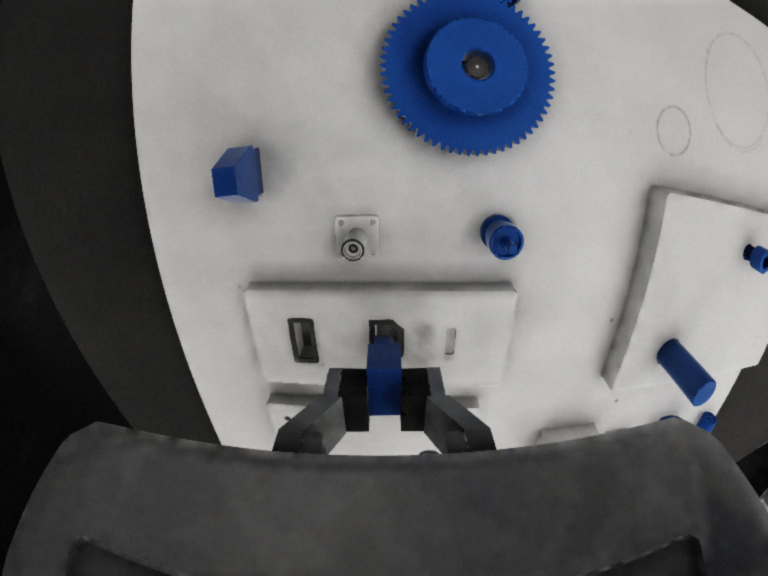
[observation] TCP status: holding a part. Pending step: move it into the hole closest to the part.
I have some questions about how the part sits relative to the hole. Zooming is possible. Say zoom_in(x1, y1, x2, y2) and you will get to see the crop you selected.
zoom_in(330, 300, 440, 410)
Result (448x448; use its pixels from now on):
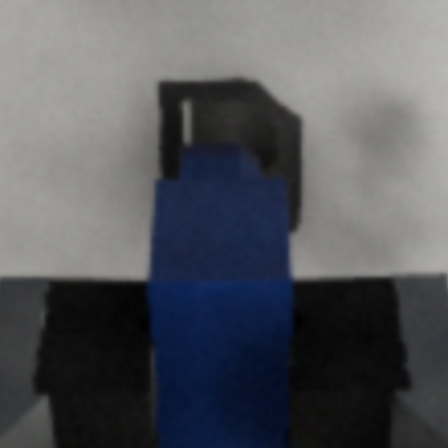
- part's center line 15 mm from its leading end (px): (223, 300)
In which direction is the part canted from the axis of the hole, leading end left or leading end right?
left
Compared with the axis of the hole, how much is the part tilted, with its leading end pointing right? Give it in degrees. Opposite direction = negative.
-2
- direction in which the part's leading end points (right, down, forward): [0.00, -0.37, 0.93]
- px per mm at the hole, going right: 9.4
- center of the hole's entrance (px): (230, 174)
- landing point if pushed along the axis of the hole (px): (225, 175)
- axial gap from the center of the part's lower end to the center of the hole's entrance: 7 mm
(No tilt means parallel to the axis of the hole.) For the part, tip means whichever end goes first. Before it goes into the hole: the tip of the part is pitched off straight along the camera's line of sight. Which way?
Away from the lens
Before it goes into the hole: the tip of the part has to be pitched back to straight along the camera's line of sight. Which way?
Toward the lens
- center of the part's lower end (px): (223, 215)
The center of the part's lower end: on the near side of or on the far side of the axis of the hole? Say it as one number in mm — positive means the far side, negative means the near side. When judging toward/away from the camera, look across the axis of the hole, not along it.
0
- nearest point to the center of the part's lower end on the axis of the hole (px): (228, 214)
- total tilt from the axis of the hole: 4 degrees
